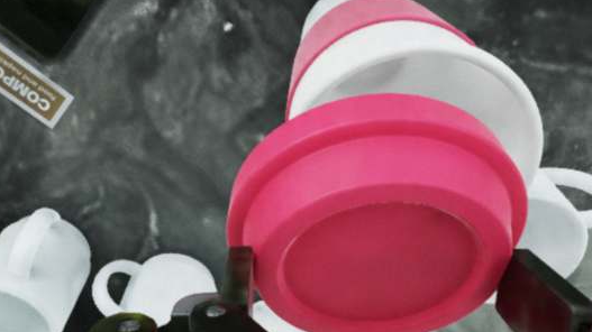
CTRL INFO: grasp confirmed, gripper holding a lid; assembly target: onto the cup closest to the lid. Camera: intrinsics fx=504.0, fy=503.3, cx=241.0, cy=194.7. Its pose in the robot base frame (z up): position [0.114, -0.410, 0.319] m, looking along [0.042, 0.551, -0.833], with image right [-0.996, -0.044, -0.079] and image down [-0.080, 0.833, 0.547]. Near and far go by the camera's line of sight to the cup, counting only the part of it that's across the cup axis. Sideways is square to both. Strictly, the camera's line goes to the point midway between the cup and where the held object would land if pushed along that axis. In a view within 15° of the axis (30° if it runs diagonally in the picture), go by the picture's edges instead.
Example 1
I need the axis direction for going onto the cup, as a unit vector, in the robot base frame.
[0.00, 0.00, -1.00]
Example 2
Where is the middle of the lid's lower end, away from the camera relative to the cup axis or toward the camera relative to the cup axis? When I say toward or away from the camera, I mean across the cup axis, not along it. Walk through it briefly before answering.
Leading end at [365, 209], cup at [406, 170]
Gap along the axis ≈ 10.6 mm
Pushed straight on, it lands at [361, 193]
Its miss has a component of 9.6 px away from the camera
Scale that way ≈ 2.32 px/mm
Offset = 9.6 / 2.32 = 4.1 mm
So: away
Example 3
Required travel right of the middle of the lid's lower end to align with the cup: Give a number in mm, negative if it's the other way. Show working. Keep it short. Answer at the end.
Leading end at [365, 209], cup at [406, 170]
Gap along the axis ≈ 10.6 mm
Pushed straight on, it lands at [361, 193]
Its miss has a component of 49.8 px left
Scale that way ≈ 2.88 px/mm
Offset = 49.8 / 2.88 = 17.3 mm
So: +17.3
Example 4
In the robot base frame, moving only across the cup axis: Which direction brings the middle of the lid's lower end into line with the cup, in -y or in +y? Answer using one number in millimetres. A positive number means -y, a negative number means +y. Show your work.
Move right ≈ 17.3 mm, along [-0.91, -0.42, 0.00]
Move away from the camera ≈ -4.1 mm, along [-0.42, 0.91, 0.00]
y: 17.3 × -0.42 + -4.1 × 0.91 = -11.0 mm
So: +11.0
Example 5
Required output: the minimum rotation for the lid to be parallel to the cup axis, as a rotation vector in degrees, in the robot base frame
[9, 3, 0]
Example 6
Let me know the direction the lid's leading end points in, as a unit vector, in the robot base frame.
[0.05, -0.16, -0.99]
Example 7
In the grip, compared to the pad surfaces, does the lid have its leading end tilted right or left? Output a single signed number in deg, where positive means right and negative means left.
0
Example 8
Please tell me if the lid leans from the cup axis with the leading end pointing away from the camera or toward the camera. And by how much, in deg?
9 degrees toward
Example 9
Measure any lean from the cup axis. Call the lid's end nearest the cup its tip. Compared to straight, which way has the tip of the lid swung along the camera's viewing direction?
Toward the camera
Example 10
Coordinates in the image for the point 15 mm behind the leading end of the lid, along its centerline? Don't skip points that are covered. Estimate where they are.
[371, 241]
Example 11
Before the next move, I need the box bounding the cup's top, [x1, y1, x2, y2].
[279, 44, 544, 266]
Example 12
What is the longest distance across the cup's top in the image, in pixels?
269
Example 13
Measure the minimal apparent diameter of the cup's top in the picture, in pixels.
215
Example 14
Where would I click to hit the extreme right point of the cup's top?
[544, 131]
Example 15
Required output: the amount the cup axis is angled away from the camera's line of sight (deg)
33
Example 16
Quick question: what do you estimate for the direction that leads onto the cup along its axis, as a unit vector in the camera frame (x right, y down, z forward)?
[0.08, -0.55, 0.83]
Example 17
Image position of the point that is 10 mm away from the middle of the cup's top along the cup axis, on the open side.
[412, 185]
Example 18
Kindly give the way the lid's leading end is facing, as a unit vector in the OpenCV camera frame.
[0.04, -0.68, 0.74]
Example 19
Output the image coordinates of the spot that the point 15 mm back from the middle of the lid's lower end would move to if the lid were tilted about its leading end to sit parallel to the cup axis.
[371, 235]
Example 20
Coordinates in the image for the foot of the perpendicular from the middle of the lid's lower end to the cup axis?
[412, 186]
